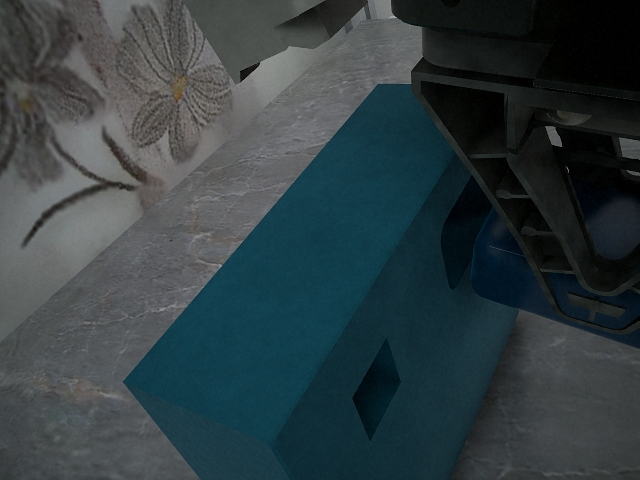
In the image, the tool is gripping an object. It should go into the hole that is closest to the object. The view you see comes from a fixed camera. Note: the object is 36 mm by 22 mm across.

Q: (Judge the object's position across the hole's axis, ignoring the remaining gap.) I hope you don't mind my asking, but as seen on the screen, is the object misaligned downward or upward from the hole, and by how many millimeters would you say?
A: Downward, 1 mm
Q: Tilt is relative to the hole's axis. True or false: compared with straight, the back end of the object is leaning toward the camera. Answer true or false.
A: false
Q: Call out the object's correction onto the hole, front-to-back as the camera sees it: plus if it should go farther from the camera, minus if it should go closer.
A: -1 mm
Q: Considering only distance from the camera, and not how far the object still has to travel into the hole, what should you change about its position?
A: Move it closer to the camera
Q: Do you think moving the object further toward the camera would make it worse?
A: No
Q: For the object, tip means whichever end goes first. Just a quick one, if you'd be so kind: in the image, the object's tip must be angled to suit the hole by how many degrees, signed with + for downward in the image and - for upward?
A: +8°
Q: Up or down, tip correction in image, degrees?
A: Down 8°
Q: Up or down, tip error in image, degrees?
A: Up 8°
